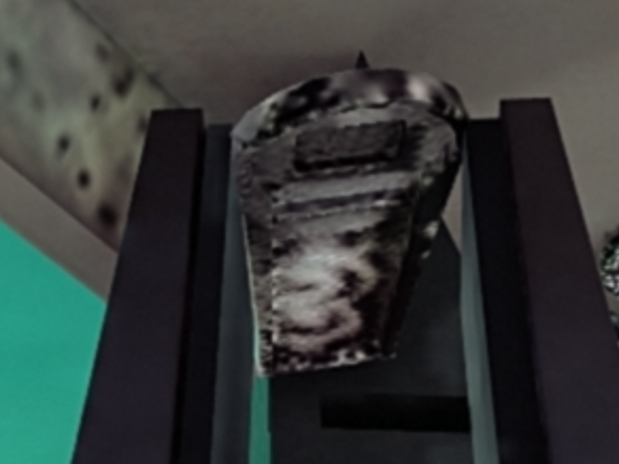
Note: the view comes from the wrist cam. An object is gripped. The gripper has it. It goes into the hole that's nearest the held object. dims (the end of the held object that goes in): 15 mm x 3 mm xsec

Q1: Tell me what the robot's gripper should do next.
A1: Swing the object's rear end 4 degrees right and 13 degrees away from the camera, pivoting on its leading end. Roll it 8 degrees clockwise, as seen from its rear end. Move the object 9.2 mm right and 1.9 mm towards the camera. Then push it straight in.

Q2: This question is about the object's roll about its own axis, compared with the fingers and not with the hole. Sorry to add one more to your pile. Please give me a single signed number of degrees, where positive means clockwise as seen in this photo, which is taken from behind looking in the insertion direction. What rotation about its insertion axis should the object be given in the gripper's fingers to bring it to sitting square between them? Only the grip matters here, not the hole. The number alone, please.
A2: 9

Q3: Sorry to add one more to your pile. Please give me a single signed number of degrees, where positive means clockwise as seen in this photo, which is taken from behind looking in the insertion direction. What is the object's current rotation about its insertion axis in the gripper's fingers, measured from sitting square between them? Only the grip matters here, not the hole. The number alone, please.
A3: -9
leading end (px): (324, 355)
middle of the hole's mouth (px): (396, 412)
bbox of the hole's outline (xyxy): [318, 390, 474, 433]
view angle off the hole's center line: 32 degrees
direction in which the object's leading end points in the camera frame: [-0.06, 0.50, 0.87]
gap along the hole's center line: 2.1 mm
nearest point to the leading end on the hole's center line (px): (401, 402)
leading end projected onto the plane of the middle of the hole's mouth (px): (321, 365)
